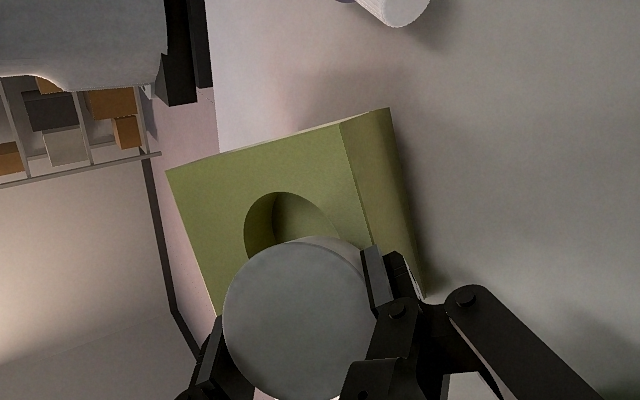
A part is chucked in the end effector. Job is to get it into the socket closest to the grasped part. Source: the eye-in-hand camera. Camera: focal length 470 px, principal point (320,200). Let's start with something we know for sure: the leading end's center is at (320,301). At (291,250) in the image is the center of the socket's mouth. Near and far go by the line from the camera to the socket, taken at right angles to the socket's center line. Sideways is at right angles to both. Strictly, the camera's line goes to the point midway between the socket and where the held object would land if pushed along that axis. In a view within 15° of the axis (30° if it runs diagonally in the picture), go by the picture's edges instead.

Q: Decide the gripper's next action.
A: Tilt the part's rear end 27° to the far side, pivoting on its leading end. Shift the part 24.6 mm toward the top of the picture and 7.4 mm to the far side. Then slide it straight in.
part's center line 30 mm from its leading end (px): (302,318)
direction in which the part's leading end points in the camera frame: [0.21, 0.01, 0.98]
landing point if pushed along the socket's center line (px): (335,286)
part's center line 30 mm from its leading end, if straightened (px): (277,341)
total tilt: 27°
